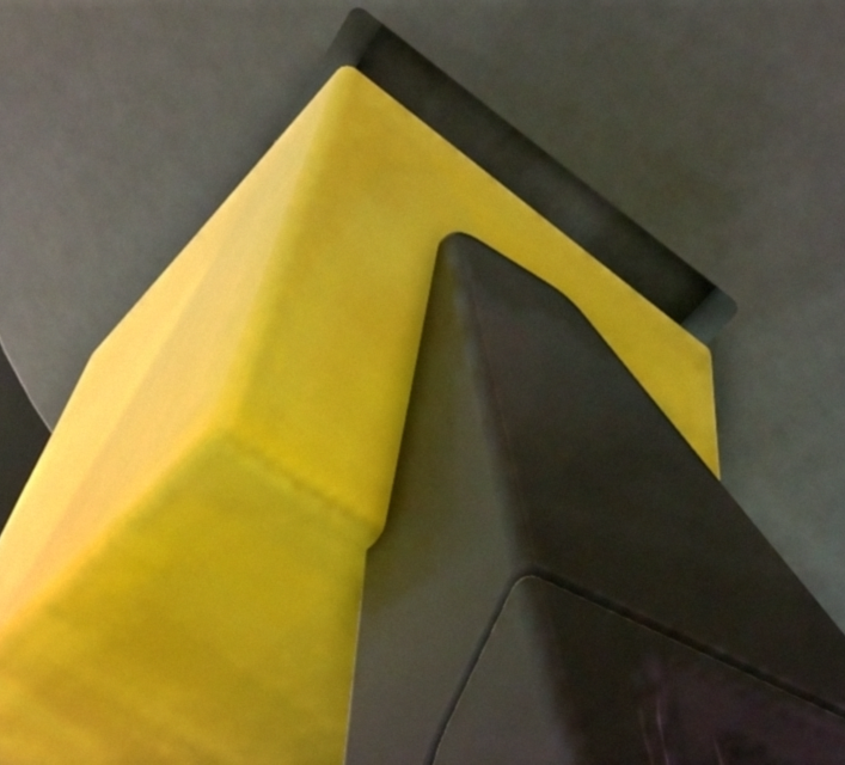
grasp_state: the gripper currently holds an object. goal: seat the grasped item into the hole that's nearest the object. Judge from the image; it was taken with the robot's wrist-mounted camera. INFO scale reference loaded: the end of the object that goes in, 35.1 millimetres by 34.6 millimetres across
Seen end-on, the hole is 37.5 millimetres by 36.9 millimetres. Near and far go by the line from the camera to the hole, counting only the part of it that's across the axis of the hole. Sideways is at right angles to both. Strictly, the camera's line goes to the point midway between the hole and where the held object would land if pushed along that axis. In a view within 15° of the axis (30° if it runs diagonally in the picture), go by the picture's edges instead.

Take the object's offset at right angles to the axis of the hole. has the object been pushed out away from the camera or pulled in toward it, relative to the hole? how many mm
pulled in toward the camera, 1.9 mm
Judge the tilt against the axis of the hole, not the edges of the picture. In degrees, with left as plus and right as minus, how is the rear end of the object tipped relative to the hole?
-16°
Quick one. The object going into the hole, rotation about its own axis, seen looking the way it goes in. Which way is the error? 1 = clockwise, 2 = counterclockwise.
1
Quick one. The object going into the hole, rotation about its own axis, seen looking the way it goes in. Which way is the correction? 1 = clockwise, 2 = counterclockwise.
2
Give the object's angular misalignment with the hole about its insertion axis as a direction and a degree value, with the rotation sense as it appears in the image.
clockwise 9 deg
